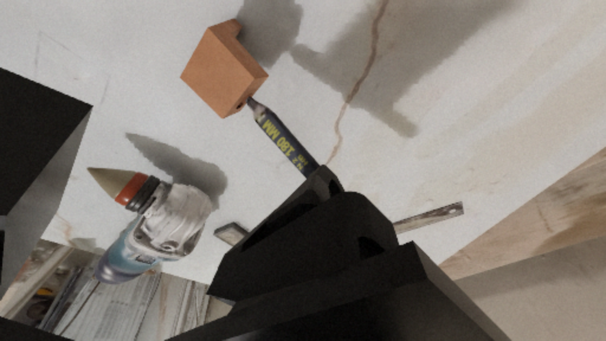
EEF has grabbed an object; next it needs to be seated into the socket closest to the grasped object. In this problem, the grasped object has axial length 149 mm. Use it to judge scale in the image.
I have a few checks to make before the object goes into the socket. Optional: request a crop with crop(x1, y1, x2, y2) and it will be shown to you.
crop(200, 60, 320, 180)
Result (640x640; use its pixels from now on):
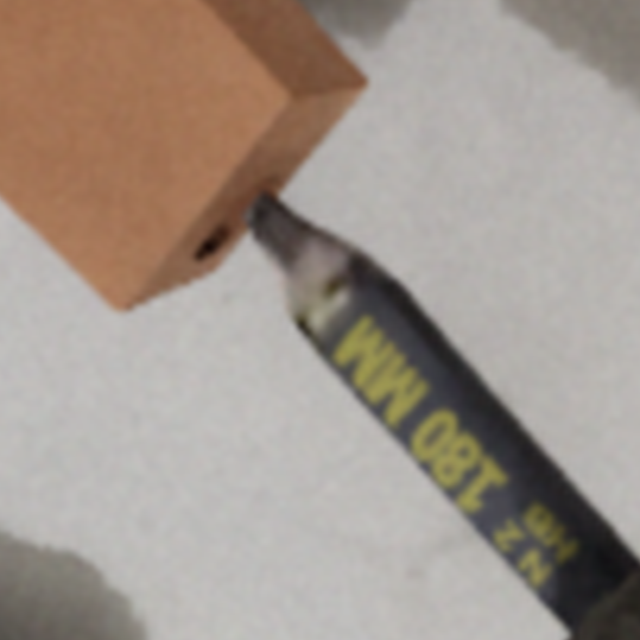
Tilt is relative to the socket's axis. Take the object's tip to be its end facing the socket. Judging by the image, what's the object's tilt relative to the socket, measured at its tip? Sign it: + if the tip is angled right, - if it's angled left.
2.2°
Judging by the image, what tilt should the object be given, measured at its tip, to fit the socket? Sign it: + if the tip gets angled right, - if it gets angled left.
-2.2°
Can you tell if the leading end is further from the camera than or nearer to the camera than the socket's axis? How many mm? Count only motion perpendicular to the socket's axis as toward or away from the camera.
Can't tell exactly from this view: probably between 7.0 mm nearer and 8.0 mm further. A closer look or another angle would help.
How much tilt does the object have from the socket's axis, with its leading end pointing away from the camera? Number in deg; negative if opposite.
4.0
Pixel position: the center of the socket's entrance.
(234, 219)
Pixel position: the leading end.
(254, 203)
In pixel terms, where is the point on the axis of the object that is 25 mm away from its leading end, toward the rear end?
(396, 364)
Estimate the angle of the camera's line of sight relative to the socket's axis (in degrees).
78.1
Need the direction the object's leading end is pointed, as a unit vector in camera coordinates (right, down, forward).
[-0.66, -0.74, -0.15]
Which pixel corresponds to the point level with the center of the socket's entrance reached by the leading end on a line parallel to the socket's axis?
(248, 197)
